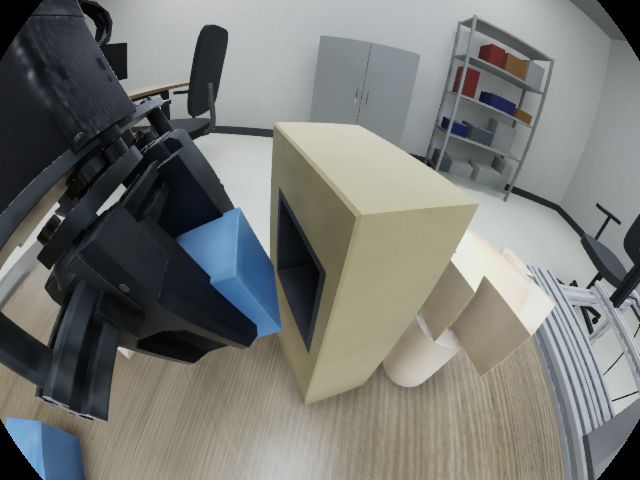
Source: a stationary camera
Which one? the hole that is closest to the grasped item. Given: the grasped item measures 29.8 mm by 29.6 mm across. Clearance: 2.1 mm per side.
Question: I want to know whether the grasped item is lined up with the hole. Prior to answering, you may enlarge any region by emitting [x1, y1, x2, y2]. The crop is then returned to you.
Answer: [160, 160, 420, 420]
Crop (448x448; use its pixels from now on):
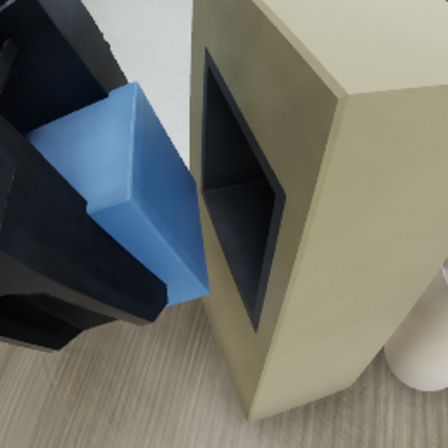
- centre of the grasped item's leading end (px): (171, 187)
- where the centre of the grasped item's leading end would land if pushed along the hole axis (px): (223, 178)
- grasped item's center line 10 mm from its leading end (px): (123, 203)
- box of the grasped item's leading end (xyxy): [130, 79, 211, 295]
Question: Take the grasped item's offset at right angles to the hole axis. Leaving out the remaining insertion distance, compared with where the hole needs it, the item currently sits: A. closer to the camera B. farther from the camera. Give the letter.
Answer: B
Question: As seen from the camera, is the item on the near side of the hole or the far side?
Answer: far
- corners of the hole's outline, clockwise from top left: (208, 63), (275, 194), (252, 317), (203, 191)
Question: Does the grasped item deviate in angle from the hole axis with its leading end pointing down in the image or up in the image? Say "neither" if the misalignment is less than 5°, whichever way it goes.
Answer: up
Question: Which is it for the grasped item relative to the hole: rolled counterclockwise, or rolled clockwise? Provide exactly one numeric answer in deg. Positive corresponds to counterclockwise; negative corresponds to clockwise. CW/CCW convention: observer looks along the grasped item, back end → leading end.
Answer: 2
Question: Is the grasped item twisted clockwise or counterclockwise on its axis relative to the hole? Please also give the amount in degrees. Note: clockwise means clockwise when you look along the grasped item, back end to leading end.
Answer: counterclockwise, 2°
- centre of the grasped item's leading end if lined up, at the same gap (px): (176, 202)
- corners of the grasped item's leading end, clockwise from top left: (137, 79), (196, 180), (211, 295), (130, 197)
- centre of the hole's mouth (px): (229, 193)
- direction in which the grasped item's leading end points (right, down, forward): [0.94, -0.33, -0.02]
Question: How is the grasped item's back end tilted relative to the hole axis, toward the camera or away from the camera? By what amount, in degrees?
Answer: away, 23°
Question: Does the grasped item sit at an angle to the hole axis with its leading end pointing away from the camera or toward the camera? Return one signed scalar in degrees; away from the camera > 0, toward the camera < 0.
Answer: -23
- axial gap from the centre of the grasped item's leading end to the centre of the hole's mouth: 9.7 mm
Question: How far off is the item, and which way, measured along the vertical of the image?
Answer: 2.8 mm toward the top
